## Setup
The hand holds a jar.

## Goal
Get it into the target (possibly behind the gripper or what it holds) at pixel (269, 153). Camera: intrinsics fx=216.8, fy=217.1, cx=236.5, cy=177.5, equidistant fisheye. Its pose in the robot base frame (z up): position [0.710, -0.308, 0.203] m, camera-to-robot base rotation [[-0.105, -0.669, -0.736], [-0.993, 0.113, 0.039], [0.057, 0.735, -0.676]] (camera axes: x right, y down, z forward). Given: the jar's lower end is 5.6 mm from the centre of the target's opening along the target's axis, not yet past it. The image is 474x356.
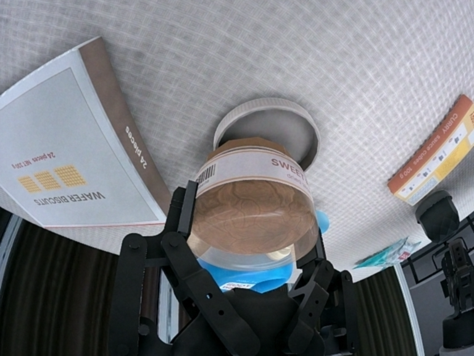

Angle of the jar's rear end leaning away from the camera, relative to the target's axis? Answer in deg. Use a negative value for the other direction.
-4
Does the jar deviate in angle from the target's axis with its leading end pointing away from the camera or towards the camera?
Away
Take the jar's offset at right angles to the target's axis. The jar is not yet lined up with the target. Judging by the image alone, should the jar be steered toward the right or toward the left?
Toward the right
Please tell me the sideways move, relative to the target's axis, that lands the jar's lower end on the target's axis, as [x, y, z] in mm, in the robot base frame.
[17.4, -16.2, 0.0]
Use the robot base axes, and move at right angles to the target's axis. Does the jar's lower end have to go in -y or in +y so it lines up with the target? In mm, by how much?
16.2 mm -y
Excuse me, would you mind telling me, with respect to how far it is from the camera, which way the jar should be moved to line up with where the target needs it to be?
Nearer the camera
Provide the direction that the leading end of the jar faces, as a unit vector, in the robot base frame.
[-0.07, -0.06, -1.00]
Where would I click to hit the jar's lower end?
(249, 177)
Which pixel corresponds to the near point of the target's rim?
(262, 109)
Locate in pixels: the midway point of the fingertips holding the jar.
(252, 201)
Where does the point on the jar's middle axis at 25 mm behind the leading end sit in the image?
(251, 201)
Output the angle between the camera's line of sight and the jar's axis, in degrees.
44
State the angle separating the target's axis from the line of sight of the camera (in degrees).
43
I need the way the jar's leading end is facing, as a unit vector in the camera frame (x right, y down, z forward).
[0.01, -0.69, 0.72]
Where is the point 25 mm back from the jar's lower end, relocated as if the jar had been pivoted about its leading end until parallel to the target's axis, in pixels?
(253, 203)
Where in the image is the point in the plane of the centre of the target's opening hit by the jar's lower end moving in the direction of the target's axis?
(249, 172)
